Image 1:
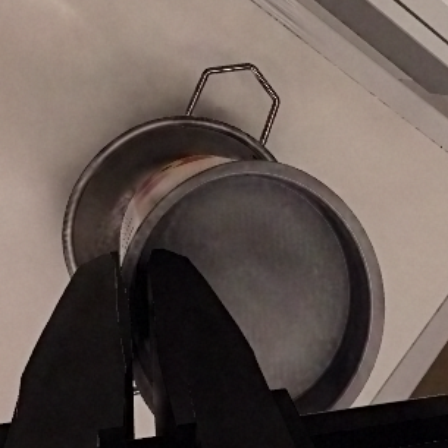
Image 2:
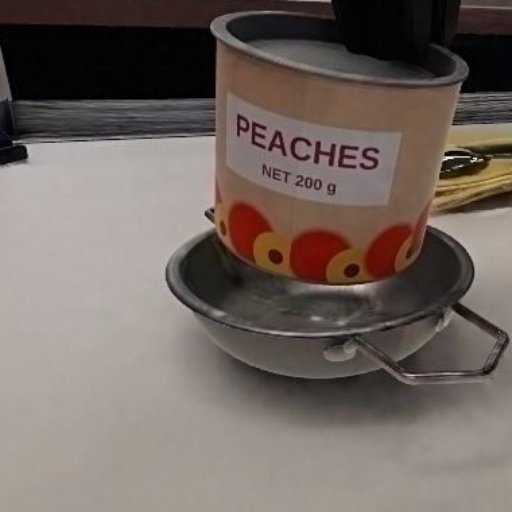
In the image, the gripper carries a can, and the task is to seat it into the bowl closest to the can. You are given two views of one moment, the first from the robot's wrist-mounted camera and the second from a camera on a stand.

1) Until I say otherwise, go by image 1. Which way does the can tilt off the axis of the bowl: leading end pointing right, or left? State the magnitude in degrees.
left, 5.9°

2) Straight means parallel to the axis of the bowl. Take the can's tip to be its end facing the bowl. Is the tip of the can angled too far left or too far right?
Too far left

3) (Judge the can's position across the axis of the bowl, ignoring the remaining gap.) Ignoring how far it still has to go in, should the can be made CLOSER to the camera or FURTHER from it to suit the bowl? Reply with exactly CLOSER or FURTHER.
FURTHER

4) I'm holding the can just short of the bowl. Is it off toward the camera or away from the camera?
It's off toward the camera.

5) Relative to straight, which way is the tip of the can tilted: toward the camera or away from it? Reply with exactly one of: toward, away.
away
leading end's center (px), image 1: x=203, y=239
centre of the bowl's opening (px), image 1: x=183, y=234
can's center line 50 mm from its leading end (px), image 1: x=247, y=291
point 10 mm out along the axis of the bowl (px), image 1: x=186, y=245
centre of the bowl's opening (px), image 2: x=324, y=256
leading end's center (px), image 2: x=321, y=226
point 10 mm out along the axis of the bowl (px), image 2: x=324, y=227
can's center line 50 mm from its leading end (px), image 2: x=343, y=63
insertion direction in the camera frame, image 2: [-0.04, 0.91, 0.42]
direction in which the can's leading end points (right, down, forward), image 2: [-0.18, 0.83, 0.53]
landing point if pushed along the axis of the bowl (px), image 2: x=322, y=265
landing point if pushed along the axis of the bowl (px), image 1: x=197, y=225
